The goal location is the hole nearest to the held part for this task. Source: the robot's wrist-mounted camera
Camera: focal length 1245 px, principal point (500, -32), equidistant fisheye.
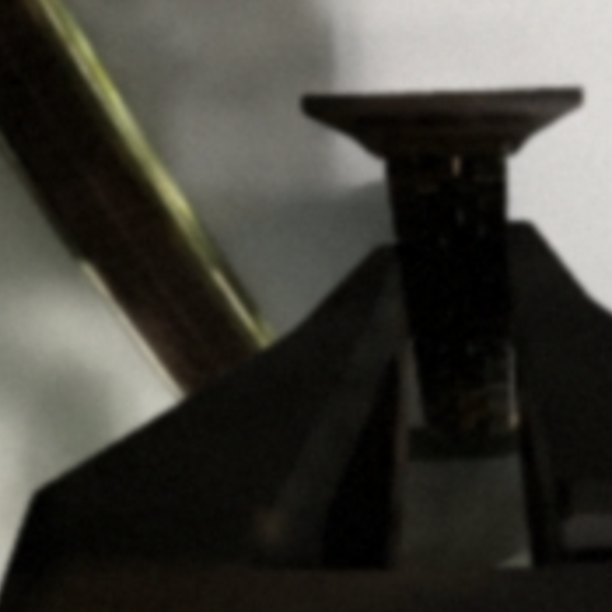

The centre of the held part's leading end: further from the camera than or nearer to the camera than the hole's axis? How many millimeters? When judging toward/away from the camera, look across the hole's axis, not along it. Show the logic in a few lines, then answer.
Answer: Leading end at (469, 435), hole at (454, 442)
Gap along the axis ≈ 3.2 mm
Pushed straight in, it lands at (471, 451)
Its miss has a component of 11.1 px nearer to the camera
Scale that way ≈ 4.83 px/mm
Offset = 11.1 / 4.83 = 2.3 mm
Answer: nearer, 2.3 mm

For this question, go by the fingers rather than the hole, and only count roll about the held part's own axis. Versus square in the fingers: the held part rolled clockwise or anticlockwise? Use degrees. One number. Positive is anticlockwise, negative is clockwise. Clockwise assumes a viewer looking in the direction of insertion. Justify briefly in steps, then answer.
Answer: Across its leading end, its midline runs from (426, 436) to (512, 435)
Square in the fingers, that would run from (426, 437) to (512, 434)
So it's rolled about 2° clockwise
Answer: -2

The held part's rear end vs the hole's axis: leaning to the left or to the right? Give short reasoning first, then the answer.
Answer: Leading end at (469, 435)
50 mm back along its center line: (443, 131)
If it were straight, that would be at (431, 131)
The difference has a component of 12.1 px to the right
At about 8.47 px/mm, that's 12.1 / 8.47 = 1.4 mm
Its rear end leans asin(1.4 / 50) = 2° that way, so its leading end points to the left
Answer: right

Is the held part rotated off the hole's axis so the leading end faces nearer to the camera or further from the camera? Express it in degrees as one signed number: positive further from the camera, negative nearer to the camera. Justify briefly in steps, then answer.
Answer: Leading end at (469, 435)
50 mm back along its center line: (443, 131)
If it were straight, that would be at (431, 131)
The difference has a component of 1.2 px nearer to the camera
At about 4.23 px/mm, that's 1.2 / 4.23 = 0.3 mm
Its rear end leans asin(0.3 / 50) = 0° that way
Answer: 0
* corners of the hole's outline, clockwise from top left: (393, 428), (518, 422), (518, 456), (389, 462)
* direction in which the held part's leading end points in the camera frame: [0.05, 0.92, 0.39]
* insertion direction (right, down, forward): [0.08, 0.92, 0.39]
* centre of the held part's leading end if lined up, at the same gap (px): (452, 426)
